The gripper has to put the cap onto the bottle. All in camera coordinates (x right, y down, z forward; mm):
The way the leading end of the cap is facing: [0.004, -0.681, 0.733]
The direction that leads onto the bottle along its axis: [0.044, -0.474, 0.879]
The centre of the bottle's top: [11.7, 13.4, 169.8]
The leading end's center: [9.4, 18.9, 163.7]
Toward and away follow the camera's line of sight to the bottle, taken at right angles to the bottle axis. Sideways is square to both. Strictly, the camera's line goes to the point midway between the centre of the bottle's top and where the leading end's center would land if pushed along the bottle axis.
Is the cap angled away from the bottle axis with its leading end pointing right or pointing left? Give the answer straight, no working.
Left
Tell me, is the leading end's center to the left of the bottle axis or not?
Yes
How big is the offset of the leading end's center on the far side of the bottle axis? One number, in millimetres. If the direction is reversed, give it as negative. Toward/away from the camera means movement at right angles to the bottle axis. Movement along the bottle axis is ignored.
1.9
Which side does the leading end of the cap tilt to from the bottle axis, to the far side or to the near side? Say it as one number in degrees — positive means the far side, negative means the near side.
-14.7
